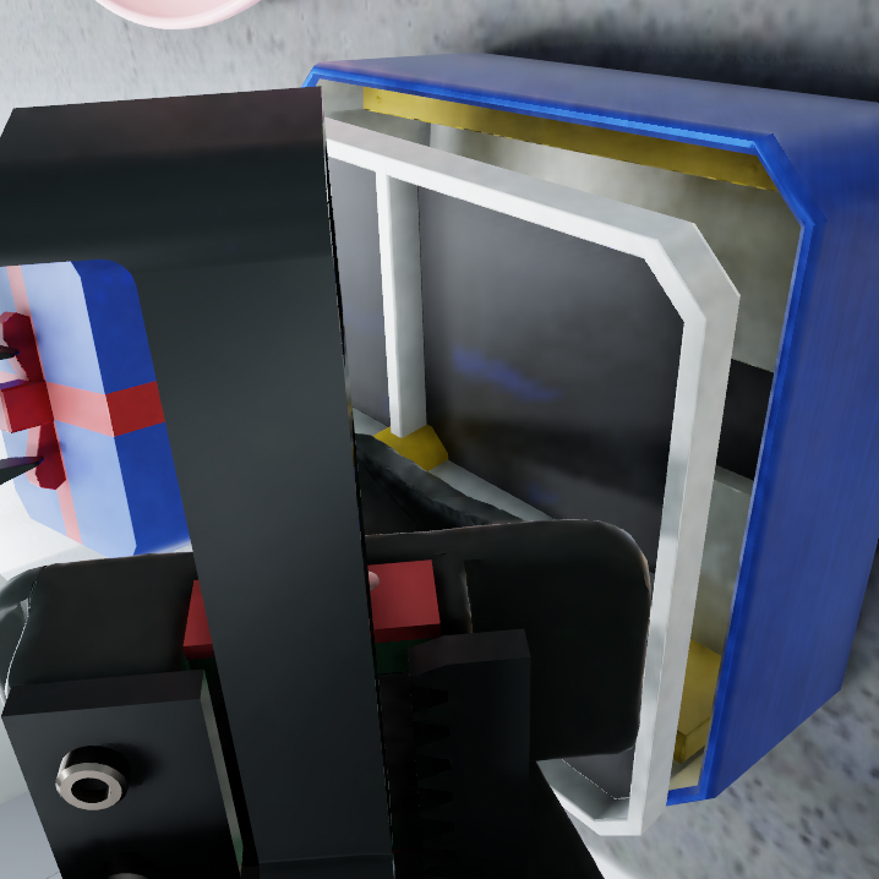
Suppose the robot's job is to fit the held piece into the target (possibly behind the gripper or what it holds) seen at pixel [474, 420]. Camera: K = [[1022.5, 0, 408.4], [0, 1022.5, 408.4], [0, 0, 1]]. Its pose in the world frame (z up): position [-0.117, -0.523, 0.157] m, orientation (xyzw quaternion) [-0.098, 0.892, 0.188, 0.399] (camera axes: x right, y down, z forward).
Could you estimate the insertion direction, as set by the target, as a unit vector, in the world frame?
[0.00, 0.00, -1.00]
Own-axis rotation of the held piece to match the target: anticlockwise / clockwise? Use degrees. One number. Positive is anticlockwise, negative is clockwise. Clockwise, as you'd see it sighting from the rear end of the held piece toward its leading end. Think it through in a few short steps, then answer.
Across its leading end, its midline runs from (424, 141) to (441, 664)
Matched to the target, that would run from (410, 137) to (452, 672)
So it's rolled about 3° clockwise
Final answer: 3
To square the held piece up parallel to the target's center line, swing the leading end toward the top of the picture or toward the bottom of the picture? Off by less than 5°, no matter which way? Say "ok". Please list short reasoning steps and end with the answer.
Leading end at (434, 444)
10 mm back along its center line: (393, 468)
If it were straight, that would be at (391, 461)
The difference has a component of 7.7 px toward the bottom of the picture
At about 5.8 px/mm, that's 7.7 / 5.8 = 1.3 mm
Its rear end leans asin(1.3 / 10) = 7° that way, so its leading end points toward the top of the picture
Final answer: down
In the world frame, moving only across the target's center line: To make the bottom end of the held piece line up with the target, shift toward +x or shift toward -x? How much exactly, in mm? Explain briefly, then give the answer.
Move toward the bottom of the picture ≈ -1.7 mm, along [-0.56, 0.83, 0.00]
Move away from the viewer ≈ 1.0 mm, along [0.83, 0.56, 0.00]
x: -1.7 × -0.56 + 1.0 × 0.83 = 1.8 mm
Final answer: +x, 1.8 mm
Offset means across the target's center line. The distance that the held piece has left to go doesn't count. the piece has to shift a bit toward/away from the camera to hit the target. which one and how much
away, 1.0 mm
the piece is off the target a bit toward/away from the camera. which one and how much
toward, 1.0 mm
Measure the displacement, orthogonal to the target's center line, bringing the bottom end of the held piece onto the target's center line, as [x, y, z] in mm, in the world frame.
[1.8, -0.8, 0.0]
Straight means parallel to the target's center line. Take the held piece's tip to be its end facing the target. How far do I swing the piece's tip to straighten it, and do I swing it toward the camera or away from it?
3°, away from the camera
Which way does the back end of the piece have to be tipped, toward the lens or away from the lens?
Toward the lens
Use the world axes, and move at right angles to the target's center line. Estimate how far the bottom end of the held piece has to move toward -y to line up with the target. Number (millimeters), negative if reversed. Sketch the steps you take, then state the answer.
Move toward the bottom of the picture ≈ -1.7 mm, along [-0.56, 0.83, 0.00]
Move away from the viewer ≈ 1.0 mm, along [0.83, 0.56, 0.00]
y: -1.7 × 0.83 + 1.0 × 0.56 = -0.9 mm
Final answer: 0.9
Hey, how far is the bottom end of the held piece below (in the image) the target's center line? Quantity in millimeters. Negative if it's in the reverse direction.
1.7
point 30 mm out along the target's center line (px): (348, 467)
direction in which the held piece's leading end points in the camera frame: [0.72, -0.39, 0.57]
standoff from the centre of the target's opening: 11.8 mm
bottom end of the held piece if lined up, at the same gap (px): (427, 437)
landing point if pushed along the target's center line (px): (481, 427)
